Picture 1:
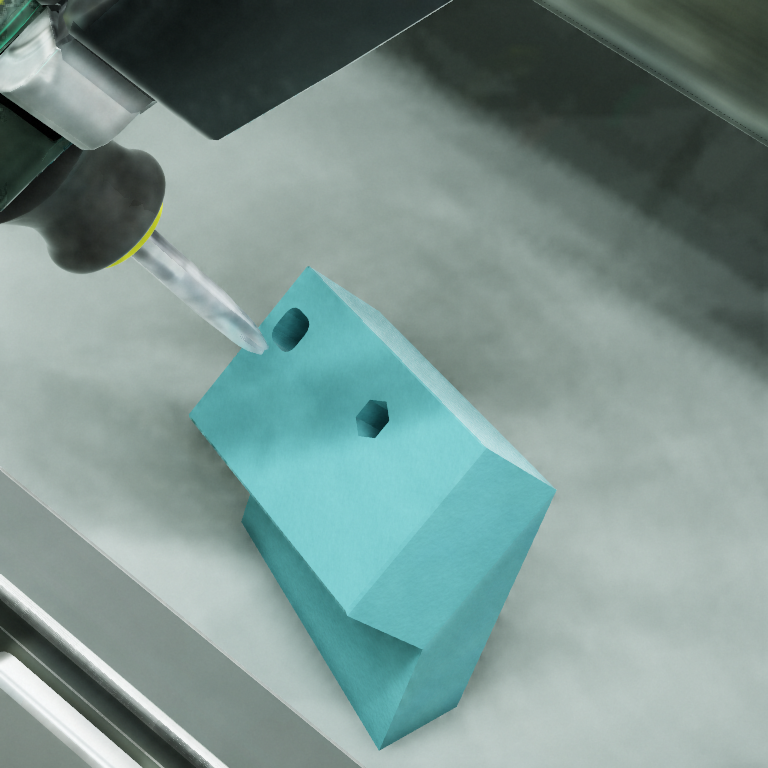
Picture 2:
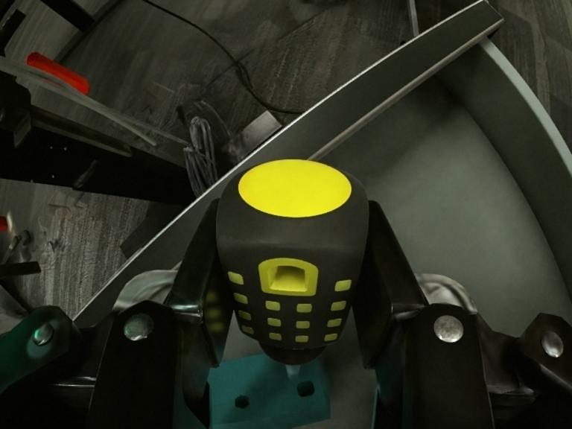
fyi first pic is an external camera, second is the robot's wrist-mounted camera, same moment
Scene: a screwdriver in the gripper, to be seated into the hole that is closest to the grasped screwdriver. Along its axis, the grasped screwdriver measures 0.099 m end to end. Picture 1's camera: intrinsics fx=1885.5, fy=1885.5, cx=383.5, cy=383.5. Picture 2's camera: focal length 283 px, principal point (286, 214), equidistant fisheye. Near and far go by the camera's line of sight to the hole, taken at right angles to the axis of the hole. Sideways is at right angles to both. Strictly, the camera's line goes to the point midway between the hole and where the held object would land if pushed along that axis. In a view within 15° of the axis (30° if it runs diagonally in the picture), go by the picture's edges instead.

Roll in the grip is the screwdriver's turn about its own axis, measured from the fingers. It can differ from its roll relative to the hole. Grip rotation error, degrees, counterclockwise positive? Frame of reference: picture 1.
+5°
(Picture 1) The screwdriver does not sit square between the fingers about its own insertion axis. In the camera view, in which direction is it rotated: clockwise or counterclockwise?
Counterclockwise
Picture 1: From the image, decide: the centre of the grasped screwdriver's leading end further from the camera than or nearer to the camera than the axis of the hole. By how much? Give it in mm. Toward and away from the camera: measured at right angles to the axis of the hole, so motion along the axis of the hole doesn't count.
nearer, 3.0 mm
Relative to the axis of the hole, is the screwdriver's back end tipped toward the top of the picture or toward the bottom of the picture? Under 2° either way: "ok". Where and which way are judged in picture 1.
up
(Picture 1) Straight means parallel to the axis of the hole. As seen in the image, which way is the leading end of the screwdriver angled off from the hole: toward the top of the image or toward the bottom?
bottom
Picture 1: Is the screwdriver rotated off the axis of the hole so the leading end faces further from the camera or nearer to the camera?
nearer
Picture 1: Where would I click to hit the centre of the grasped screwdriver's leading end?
(263, 348)
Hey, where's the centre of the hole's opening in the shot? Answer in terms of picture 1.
(290, 329)
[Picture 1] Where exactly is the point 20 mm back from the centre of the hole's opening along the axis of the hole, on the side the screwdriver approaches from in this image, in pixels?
(218, 286)
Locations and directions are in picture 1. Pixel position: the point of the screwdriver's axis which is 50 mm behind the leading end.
(73, 180)
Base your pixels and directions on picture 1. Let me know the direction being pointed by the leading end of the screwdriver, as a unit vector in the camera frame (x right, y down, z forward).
[0.58, 0.54, 0.61]
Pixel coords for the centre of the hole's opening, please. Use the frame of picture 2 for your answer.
(305, 388)
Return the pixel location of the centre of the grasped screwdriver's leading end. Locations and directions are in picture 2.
(292, 376)
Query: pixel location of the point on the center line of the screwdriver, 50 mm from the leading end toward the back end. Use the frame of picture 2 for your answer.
(293, 319)
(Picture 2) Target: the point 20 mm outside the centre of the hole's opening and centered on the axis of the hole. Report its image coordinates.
(298, 369)
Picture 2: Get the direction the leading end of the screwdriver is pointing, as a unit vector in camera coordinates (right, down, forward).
[0.01, 0.80, 0.60]
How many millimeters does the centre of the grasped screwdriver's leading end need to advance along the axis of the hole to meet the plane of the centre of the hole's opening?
6.1 mm
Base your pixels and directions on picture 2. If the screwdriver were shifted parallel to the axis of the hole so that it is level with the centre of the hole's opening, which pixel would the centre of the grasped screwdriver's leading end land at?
(294, 382)
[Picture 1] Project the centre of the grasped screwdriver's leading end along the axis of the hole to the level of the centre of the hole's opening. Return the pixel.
(285, 361)
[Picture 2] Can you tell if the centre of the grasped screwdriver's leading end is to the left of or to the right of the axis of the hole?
left
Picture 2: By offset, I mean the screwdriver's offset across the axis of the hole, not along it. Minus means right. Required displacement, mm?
-3.4 mm
